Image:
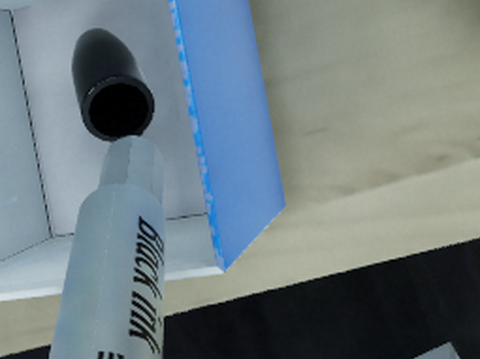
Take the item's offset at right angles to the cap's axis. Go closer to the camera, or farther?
Closer.

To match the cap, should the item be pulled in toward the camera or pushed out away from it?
Pulled in

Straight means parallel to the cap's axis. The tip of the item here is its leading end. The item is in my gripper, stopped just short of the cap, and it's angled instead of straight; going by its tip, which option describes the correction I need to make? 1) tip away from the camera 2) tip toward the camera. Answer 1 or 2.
2

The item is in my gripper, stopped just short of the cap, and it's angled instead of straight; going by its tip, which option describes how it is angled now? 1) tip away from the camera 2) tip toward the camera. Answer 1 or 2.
1

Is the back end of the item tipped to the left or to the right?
left

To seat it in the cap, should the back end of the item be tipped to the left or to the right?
right
